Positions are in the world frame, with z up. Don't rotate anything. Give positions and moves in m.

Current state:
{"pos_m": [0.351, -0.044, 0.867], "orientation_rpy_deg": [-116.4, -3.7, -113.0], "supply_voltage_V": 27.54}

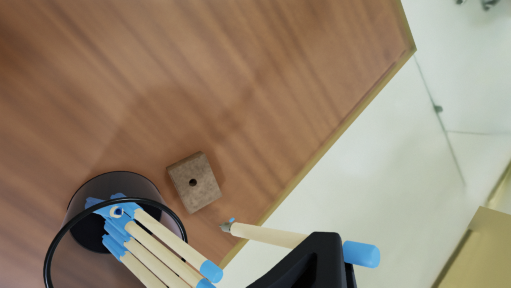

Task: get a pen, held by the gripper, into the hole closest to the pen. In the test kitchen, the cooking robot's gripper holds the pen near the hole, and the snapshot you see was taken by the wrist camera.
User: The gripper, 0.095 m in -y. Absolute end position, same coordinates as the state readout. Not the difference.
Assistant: [0.351, -0.139, 0.867]
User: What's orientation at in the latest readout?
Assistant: [-116.4, -3.7, -113.0]
